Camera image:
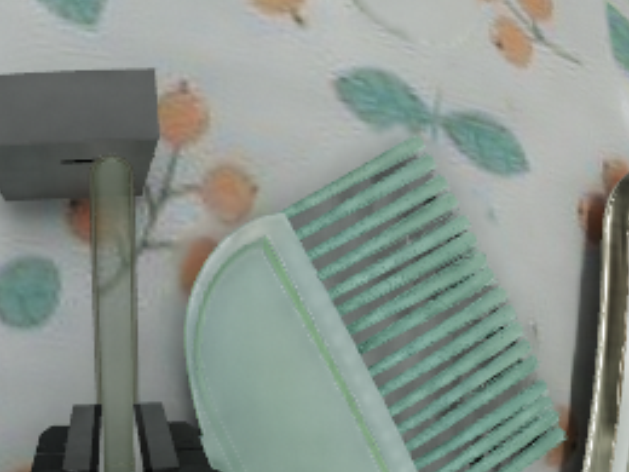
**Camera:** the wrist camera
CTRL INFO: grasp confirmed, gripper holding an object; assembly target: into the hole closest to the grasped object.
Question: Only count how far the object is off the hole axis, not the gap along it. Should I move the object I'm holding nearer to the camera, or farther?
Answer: I should move it farther.
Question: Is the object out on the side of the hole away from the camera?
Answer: No
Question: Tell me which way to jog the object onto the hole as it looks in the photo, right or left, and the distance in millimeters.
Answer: Left, 6.4 millimeters
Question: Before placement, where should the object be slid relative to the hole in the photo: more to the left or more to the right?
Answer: It should be slid more to the left.
